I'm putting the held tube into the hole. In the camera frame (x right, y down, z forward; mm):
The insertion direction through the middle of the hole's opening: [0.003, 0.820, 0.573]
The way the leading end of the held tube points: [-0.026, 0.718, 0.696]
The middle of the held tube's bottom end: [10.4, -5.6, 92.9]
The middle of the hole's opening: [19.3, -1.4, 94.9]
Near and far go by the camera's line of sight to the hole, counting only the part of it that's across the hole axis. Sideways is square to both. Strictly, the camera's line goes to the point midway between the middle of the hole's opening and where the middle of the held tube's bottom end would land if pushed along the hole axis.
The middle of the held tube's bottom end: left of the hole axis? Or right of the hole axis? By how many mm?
left, 8.9 mm

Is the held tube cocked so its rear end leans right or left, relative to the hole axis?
right

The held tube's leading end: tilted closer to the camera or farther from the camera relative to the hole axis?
farther
